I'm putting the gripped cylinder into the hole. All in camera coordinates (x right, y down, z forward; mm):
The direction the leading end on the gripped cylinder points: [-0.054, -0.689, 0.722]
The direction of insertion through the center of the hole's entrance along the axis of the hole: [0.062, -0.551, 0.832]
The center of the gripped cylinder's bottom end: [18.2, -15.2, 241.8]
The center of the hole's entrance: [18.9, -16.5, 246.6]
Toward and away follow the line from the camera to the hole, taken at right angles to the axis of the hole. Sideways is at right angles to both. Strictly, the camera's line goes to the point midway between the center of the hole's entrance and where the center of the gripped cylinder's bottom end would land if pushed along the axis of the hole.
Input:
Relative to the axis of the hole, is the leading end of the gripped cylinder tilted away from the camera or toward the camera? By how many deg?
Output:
Toward, 10.5°
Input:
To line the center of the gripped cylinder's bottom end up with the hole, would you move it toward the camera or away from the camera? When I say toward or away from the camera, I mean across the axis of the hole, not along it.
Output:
Away
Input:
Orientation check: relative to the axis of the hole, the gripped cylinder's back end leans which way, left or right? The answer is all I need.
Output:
Right
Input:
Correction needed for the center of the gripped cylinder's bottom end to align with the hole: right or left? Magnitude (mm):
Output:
0 mm
